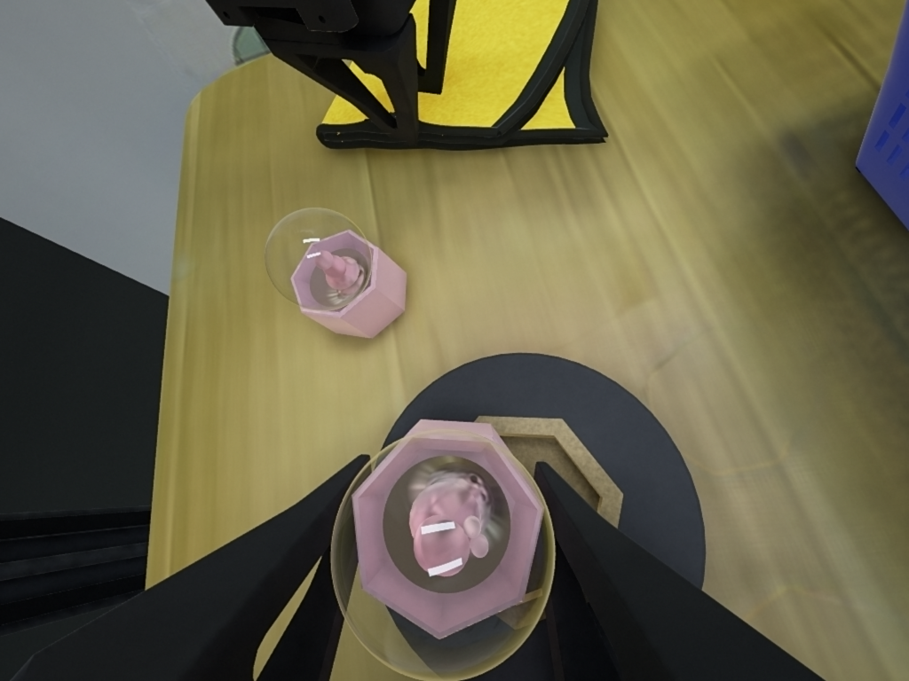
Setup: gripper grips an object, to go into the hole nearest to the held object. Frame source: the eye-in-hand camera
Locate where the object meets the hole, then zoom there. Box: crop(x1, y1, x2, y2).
crop(140, 221, 600, 681)
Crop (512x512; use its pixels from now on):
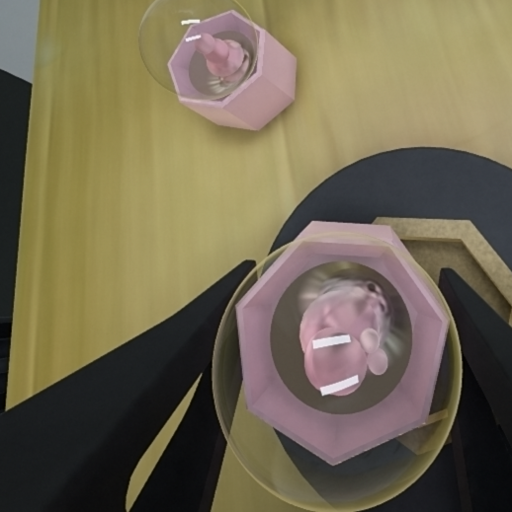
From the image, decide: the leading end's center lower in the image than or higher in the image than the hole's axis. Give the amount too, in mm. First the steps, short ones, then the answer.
Leading end at (346, 308), hole at (420, 321)
Gap along the axis ≈ 10.6 mm
Pushed straight in, it lands at (355, 306)
Its miss has a component of 14.0 px toward the top of the picture
Scale that way ≈ 3.71 px/mm
Offset = 14.0 / 3.71 = 3.8 mm
Answer: higher, 3.8 mm
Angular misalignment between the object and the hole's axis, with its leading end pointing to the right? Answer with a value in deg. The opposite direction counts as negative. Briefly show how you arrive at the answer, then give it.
Leading end at (346, 308)
50 mm back along its center line: (338, 361)
If it were straight, that would be at (269, 319)
The difference has a component of 66.5 px to the right
At about 5.62 px/mm, that's 66.5 / 5.62 = 11.8 mm
Its rear end leans asin(11.8 / 50) = 14° that way, so its leading end points to the left
Answer: -14
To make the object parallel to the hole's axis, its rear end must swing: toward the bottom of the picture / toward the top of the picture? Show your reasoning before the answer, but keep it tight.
Leading end at (346, 308)
50 mm back along its center line: (338, 361)
If it were straight, that would be at (269, 319)
The difference has a component of 40.4 px toward the bottom of the picture
At about 6.57 px/mm, that's 40.4 / 6.57 = 6.1 mm
Its rear end leans asin(6.1 / 50) = 7° that way, so its leading end points toward the top of the picture
Answer: up
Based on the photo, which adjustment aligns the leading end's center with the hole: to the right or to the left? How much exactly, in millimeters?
right, 18.9 mm
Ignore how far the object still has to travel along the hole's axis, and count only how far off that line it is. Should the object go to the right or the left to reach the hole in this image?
The right
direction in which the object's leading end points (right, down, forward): [0.02, 0.22, 0.98]
